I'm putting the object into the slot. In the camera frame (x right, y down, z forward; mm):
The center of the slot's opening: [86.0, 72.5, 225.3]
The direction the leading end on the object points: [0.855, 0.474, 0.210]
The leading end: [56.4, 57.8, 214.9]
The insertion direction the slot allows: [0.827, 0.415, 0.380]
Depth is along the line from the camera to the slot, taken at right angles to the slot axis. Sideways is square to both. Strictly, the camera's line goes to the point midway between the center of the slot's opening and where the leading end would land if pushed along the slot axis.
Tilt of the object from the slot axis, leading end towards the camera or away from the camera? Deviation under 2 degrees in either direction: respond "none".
towards
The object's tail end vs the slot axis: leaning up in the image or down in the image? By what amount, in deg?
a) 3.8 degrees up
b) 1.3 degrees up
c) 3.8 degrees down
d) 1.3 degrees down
a
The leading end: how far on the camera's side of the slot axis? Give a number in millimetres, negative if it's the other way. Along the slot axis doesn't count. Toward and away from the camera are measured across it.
-3.0
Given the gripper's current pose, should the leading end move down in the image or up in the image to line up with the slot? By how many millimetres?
down, 0.3 mm
